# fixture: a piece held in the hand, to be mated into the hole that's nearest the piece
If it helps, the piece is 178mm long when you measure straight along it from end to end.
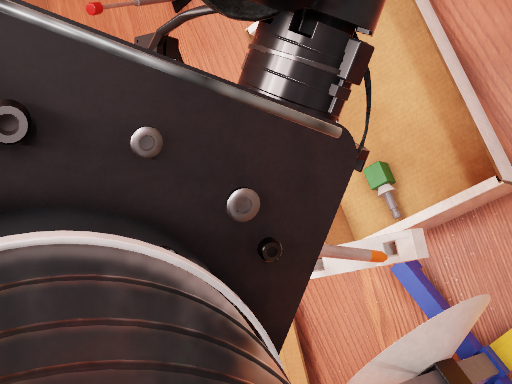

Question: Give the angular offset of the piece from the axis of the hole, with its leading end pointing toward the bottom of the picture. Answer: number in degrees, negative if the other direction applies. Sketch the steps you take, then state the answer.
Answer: Leading end at (385, 257)
30 mm back along its center line: (344, 252)
If it were straight, that would be at (353, 259)
The difference has a component of 7.3 px toward the top of the picture
At about 2.42 px/mm, that's 7.3 / 2.42 = 3.0 mm
Its back end leans asin(3.0 / 30) = 6° that way, so its leading end points toward the bottom of the picture
=> 6
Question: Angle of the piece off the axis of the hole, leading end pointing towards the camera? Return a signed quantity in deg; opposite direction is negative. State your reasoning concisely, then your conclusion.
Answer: Leading end at (385, 257)
30 mm back along its center line: (344, 252)
If it were straight, that would be at (353, 259)
The difference has a component of 9.0 px further from the camera
At about 2.13 px/mm, that's 9.0 / 2.13 = 4.2 mm
Its back end leans asin(4.2 / 30) = 8° that way, so its leading end points nearer to the camera
=> 8
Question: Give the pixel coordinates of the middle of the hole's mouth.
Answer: (389, 249)
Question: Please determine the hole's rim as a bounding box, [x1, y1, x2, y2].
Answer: [382, 240, 397, 257]
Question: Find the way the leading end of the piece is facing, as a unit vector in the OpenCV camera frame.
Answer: [0.71, 0.14, 0.69]
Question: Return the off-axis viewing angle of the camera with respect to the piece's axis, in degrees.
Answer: 34°
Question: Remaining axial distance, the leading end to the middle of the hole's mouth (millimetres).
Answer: 4.3 mm
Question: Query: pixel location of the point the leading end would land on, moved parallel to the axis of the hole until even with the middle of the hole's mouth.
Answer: (389, 257)
